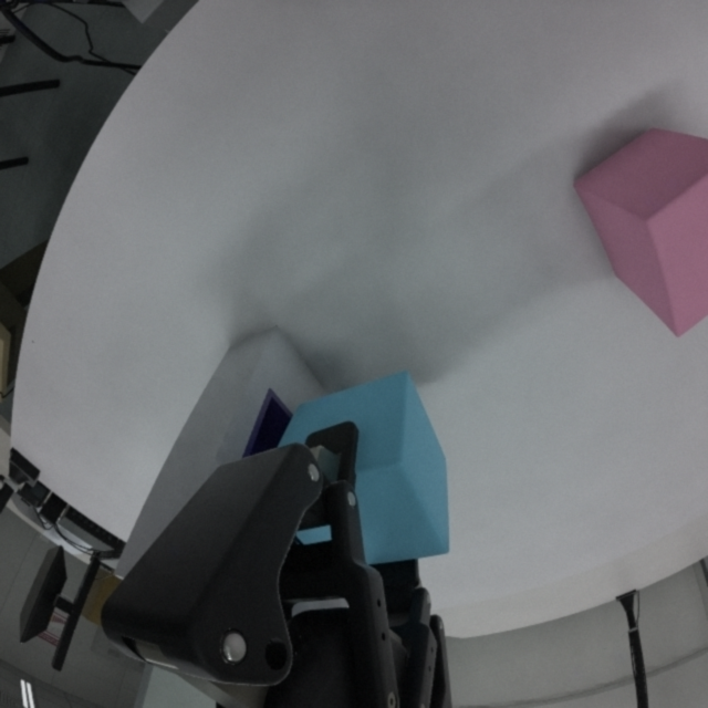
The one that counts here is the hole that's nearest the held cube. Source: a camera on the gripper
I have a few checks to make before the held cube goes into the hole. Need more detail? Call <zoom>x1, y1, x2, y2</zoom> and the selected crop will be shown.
<zoom>180, 330, 470, 620</zoom>
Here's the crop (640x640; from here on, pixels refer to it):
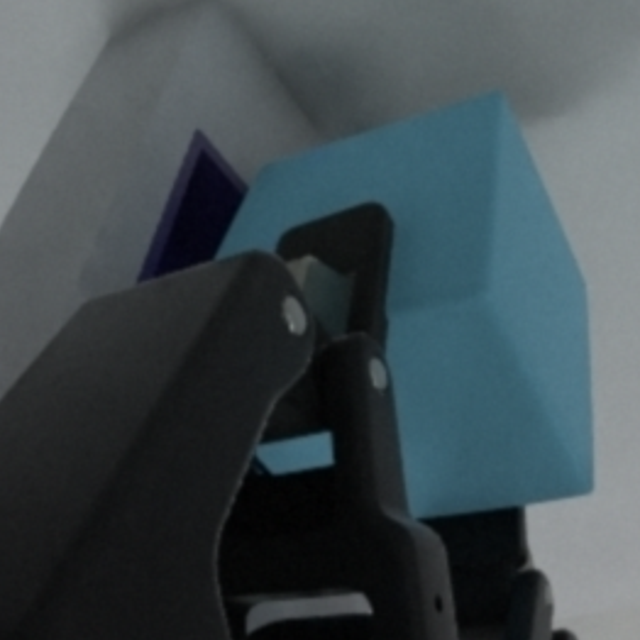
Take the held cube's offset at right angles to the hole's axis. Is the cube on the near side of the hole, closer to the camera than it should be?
No
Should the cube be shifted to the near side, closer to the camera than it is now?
Yes
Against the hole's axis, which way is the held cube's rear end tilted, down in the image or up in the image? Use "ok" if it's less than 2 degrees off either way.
ok
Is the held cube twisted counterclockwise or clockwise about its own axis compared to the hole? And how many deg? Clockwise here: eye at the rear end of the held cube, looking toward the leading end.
clockwise, 11 degrees
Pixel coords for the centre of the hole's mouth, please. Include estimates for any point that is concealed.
[249, 339]
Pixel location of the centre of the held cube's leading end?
[288, 344]
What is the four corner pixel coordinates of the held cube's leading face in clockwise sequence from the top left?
[260, 163], [371, 335], [323, 528], [163, 354]
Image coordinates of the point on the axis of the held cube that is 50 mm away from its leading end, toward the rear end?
[503, 299]
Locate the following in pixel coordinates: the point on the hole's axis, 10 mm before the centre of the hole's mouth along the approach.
[287, 332]
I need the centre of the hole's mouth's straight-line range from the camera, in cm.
17.2 cm
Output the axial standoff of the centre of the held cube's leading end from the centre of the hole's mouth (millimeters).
4.7 mm
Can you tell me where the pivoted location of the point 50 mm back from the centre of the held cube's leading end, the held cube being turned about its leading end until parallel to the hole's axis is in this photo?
[501, 301]
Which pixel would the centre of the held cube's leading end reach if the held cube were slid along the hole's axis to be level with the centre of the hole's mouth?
[271, 347]
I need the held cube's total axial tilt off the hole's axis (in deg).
1 degree
